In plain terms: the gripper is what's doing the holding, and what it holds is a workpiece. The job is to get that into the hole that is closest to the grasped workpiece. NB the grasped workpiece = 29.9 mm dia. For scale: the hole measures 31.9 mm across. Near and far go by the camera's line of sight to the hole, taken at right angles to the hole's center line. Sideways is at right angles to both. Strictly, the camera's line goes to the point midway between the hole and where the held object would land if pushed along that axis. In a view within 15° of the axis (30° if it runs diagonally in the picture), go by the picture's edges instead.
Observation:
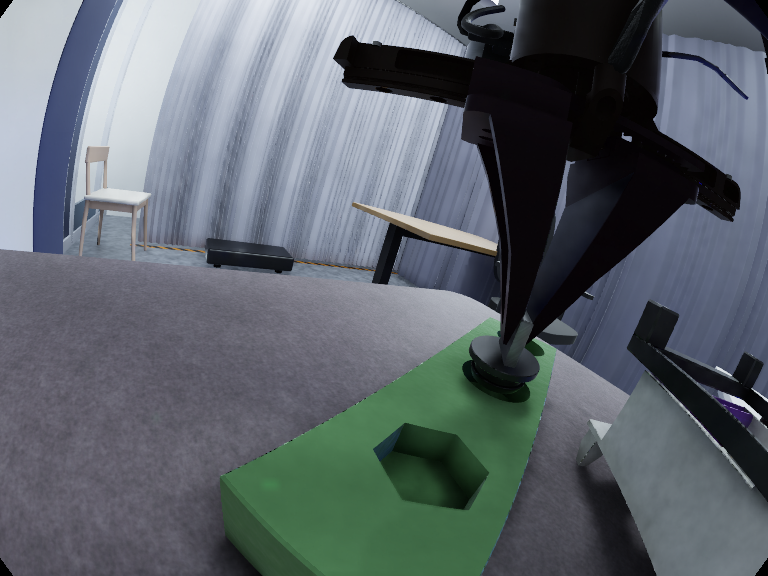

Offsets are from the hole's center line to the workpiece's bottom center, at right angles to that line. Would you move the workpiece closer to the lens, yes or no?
No
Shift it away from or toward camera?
Away
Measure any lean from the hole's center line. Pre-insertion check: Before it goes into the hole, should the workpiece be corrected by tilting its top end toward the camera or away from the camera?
Its top end should be tilted 5° away from the camera.
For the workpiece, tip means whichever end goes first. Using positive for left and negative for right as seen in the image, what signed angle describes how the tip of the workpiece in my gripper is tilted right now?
-2°
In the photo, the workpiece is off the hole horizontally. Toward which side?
The left side
